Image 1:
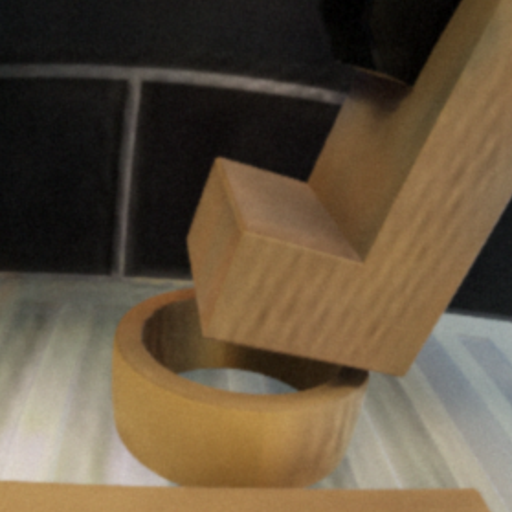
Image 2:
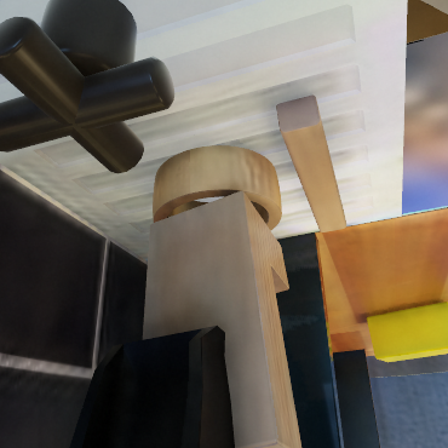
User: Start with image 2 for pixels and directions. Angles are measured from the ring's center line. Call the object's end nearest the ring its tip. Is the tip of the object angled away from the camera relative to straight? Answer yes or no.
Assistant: yes
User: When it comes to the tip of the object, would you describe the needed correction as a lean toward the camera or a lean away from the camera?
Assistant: Toward
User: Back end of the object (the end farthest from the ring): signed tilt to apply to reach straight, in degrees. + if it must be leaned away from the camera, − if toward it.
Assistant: 12.2°
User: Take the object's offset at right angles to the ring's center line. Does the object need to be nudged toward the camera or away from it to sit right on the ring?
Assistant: Away from it
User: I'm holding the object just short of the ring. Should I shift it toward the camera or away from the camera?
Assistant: I should shift it away from the camera.
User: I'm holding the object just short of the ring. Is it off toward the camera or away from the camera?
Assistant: It's off toward the camera.
